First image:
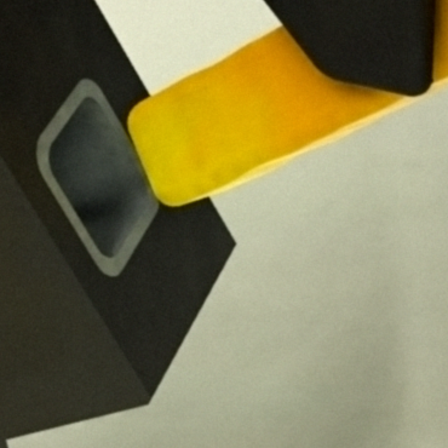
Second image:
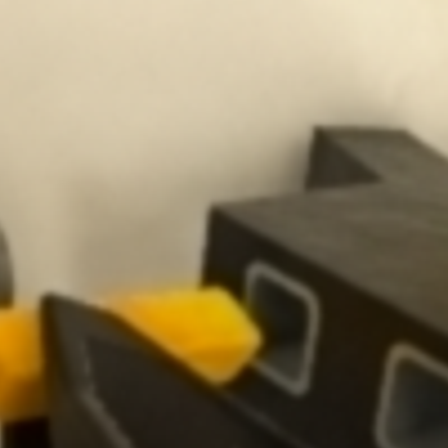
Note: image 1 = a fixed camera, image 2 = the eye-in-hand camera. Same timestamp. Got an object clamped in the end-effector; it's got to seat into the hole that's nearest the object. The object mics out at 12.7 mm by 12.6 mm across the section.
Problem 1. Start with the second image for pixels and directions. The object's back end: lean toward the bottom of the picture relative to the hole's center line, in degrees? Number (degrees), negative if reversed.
-1.4
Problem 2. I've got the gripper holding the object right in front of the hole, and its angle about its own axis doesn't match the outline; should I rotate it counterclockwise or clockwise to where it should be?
Rotate it 25.1° counterclockwise.
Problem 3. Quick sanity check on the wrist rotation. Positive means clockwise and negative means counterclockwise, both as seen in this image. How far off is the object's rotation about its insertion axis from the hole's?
25.1°
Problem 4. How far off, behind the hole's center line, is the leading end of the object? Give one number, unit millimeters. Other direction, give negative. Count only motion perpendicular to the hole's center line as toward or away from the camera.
-0.4
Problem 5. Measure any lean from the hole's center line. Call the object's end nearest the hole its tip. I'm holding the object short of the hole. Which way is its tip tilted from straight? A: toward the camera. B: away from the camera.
B
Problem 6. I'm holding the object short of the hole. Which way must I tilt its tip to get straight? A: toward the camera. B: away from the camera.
A
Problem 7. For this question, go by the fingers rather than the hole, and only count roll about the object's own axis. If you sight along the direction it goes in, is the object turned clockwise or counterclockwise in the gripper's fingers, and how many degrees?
Clockwise, 5.5 degrees
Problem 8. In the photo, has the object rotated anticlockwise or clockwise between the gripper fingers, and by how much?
It has rotated 5.5° clockwise between the fingers.
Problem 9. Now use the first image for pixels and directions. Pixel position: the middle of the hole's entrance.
(99, 177)
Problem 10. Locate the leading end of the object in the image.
(163, 156)
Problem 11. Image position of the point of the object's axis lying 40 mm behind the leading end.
(429, 20)
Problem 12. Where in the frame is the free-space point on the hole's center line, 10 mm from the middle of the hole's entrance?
(169, 153)
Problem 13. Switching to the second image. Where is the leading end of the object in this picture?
(233, 334)
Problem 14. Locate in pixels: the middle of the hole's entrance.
(277, 327)
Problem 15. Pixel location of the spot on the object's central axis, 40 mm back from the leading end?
(50, 362)
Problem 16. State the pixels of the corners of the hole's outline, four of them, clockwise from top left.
(254, 269), (313, 302), (300, 387), (243, 350)
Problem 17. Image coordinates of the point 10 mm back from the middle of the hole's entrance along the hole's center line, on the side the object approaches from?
(230, 337)
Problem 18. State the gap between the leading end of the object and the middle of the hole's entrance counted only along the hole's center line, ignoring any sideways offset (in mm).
9.4 mm
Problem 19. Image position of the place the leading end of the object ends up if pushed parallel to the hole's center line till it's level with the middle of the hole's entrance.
(278, 325)
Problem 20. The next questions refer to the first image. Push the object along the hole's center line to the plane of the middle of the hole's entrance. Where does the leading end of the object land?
(97, 178)
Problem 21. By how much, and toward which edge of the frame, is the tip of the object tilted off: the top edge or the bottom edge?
6.6° toward the bottom edge
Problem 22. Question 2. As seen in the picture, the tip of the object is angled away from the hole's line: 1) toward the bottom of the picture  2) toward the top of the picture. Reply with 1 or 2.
1
